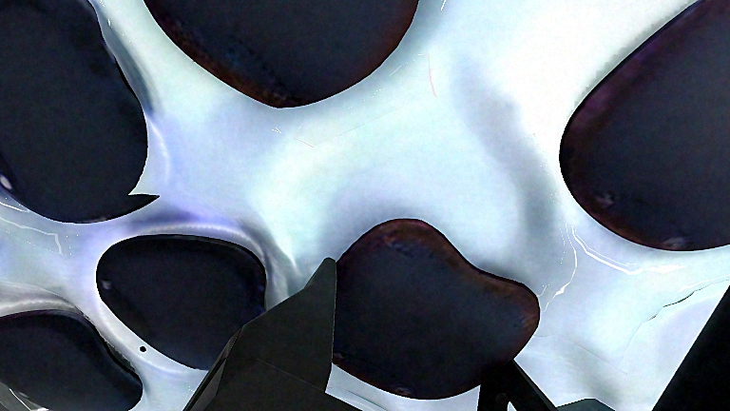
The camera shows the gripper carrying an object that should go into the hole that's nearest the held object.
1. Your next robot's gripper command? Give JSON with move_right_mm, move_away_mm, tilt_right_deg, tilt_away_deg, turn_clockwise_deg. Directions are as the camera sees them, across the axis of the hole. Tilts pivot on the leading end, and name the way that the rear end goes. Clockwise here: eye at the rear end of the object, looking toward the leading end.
{"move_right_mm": 0.8, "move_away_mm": -26.2, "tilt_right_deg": -1, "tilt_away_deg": 2, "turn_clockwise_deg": 0}

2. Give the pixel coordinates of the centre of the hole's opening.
x=420, y=251

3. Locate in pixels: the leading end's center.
x=416, y=316

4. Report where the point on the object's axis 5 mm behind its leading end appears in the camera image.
x=416, y=326

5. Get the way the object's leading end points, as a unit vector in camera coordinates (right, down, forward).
[0.11, -0.50, 0.86]

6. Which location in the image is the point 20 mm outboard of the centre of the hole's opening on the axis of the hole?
x=419, y=290

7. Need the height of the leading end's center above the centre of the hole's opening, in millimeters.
5.4 mm

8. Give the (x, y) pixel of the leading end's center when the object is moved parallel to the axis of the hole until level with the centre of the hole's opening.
x=416, y=306

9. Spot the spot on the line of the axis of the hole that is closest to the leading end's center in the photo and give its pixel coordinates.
x=420, y=261

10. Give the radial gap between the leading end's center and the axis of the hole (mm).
26.2 mm
